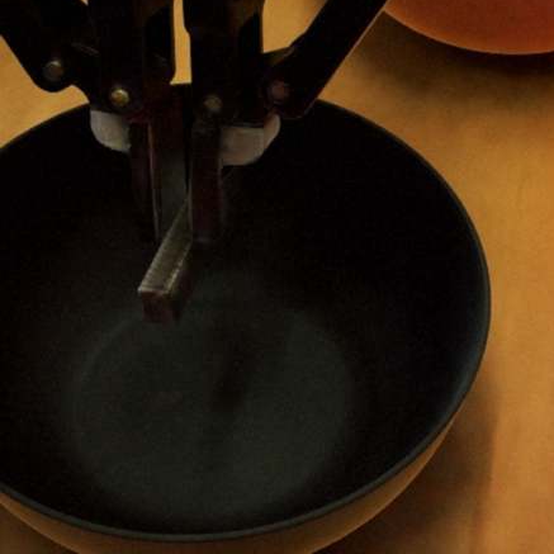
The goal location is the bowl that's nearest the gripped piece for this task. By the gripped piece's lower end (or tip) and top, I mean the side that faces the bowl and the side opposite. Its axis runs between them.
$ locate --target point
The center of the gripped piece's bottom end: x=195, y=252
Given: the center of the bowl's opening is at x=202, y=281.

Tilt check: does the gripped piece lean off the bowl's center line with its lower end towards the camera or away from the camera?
Towards

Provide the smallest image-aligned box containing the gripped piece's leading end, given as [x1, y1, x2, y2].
[145, 186, 240, 326]

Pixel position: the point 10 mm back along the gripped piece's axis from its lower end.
x=189, y=227

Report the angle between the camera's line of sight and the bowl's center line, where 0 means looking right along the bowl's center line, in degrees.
39 degrees

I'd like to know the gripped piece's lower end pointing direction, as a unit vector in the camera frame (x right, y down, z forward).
[0.05, 0.72, 0.69]

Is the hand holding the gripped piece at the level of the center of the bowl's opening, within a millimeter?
No

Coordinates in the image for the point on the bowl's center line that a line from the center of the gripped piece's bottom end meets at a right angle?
x=199, y=254

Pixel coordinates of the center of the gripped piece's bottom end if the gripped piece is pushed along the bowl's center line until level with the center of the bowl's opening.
x=197, y=280

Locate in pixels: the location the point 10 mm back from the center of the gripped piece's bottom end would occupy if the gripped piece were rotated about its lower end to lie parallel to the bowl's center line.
x=192, y=230
